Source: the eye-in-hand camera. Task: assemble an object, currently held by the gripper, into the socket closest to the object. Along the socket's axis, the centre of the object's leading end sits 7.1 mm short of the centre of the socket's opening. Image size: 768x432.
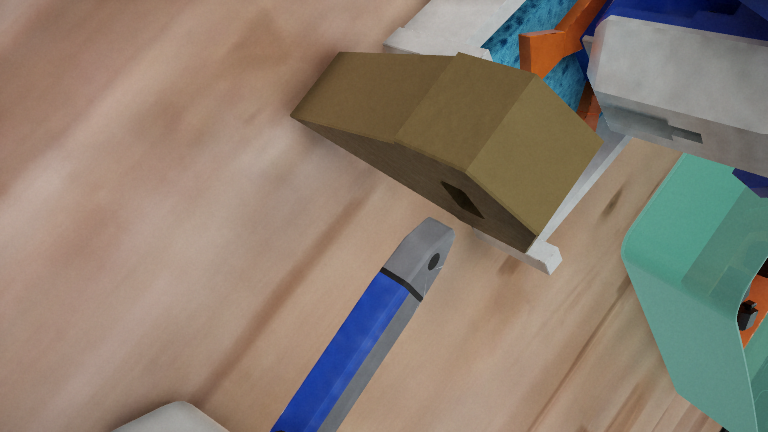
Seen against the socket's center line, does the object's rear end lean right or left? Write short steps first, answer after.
Leading end at [442, 224]
30 mm back along its center line: [361, 345]
If it were straight, that would be at [357, 342]
The difference has a component of 4.8 px right
At about 4.96 px/mm, that's 4.8 / 4.96 = 1.0 mm
Its rear end leans asin(1.0 / 30) = 2° that way, so its leading end points left
So: right

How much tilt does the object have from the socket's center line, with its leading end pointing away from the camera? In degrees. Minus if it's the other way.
1

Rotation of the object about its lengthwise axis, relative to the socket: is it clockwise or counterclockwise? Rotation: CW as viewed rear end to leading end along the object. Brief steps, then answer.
Across its leading end, its midline runs from [429, 216] to [456, 231]
Matched to the socket, that would run from [430, 218] to [455, 230]
So it's rolled about 12° clockwise
So: clockwise

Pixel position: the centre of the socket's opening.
[461, 199]

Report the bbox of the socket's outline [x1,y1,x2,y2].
[436, 178, 486, 220]

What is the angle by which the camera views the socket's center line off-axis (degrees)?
77

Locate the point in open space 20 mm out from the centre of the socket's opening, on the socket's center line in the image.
[407, 275]

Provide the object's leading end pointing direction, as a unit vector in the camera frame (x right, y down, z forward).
[0.56, -0.81, 0.16]

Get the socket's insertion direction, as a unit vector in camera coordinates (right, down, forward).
[0.59, -0.80, 0.13]

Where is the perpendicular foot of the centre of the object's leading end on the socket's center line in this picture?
[442, 226]
